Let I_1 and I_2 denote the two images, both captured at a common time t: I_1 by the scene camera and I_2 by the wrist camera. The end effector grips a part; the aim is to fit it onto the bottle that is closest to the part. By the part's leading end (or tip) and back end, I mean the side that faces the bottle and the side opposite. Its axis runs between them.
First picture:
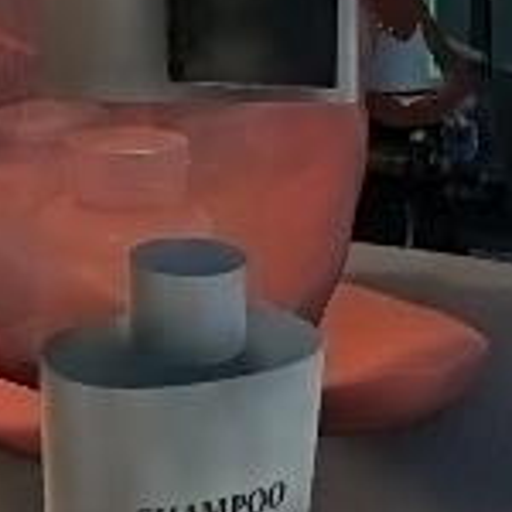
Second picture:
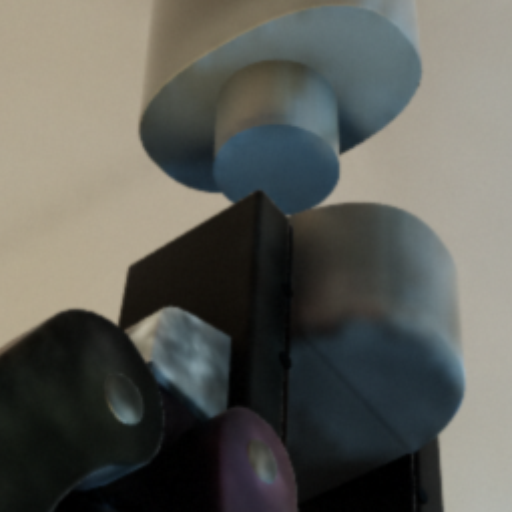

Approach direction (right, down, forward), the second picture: [-0.01, -0.74, 0.67]
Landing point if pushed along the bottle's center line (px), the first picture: (197, 261)
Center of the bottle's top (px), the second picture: (276, 171)
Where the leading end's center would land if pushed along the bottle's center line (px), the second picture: (290, 182)

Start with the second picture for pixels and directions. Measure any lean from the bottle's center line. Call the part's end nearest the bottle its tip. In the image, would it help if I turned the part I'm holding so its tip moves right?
No

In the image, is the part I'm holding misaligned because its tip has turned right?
Yes
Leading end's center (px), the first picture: (202, 99)
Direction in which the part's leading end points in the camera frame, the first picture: [0.00, 0.98, 0.20]

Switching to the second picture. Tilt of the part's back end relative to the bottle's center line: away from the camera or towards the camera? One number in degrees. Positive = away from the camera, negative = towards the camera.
-8

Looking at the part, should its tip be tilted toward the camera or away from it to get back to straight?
toward
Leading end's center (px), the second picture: (291, 311)
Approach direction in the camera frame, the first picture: [-0.01, 0.94, 0.35]
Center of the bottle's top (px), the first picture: (188, 255)

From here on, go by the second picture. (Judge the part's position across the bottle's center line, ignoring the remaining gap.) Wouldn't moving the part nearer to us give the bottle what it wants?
Yes

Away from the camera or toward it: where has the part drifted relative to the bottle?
Away from it
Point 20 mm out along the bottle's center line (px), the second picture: (276, 277)
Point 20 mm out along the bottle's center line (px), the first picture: (191, 124)

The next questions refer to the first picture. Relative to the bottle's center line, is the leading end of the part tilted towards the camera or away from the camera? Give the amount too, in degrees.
Towards, 8 degrees

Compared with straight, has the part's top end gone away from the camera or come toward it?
Away
